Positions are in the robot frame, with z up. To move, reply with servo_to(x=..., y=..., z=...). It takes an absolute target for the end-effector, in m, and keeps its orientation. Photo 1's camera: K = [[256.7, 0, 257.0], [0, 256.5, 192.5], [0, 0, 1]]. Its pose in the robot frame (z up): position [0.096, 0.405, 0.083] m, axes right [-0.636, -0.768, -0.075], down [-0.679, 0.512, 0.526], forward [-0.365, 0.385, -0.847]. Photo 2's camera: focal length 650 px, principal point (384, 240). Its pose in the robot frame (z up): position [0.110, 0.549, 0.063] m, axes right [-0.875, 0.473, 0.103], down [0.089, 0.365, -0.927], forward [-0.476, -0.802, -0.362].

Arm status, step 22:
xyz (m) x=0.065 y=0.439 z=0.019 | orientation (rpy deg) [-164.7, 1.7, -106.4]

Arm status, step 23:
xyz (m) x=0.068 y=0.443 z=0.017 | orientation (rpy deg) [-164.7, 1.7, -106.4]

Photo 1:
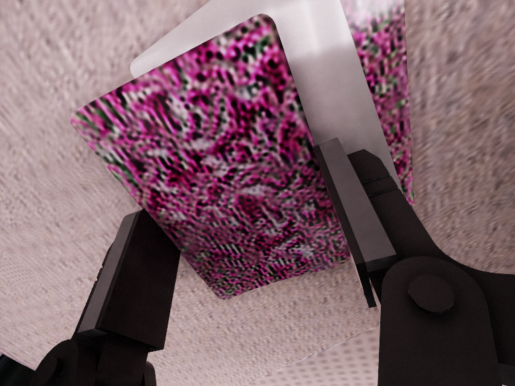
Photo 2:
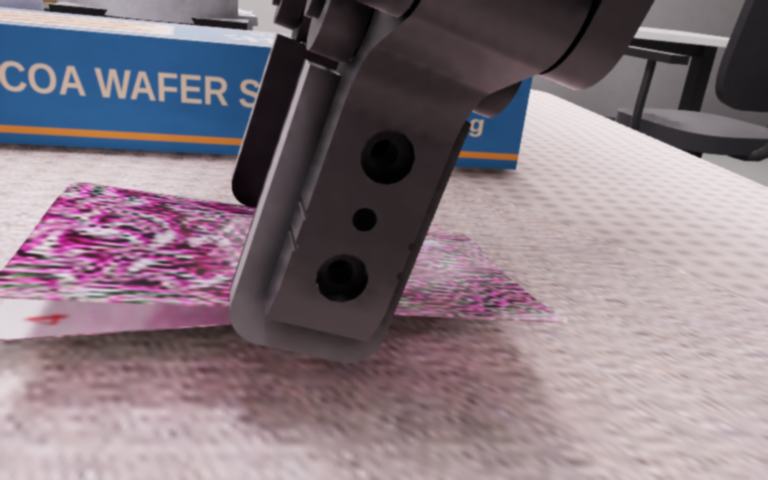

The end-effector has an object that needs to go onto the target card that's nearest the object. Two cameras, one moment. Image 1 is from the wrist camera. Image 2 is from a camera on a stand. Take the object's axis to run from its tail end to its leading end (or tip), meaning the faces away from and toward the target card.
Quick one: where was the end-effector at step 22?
x=0.065 y=0.439 z=0.019
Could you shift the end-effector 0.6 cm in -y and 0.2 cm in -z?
servo_to(x=0.068, y=0.437, z=0.015)
